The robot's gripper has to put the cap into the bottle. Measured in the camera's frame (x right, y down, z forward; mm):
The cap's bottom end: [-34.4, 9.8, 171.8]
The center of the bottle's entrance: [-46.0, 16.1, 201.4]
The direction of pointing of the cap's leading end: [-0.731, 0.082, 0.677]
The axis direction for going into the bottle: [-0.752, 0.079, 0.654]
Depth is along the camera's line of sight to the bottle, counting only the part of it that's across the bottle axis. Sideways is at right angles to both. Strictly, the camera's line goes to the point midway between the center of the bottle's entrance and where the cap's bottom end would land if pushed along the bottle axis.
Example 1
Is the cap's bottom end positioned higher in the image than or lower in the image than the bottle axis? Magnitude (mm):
higher, 4 mm
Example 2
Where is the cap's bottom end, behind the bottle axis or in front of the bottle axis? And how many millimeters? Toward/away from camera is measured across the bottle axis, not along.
in front, 15 mm
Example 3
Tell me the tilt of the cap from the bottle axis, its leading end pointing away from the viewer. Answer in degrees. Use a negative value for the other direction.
2
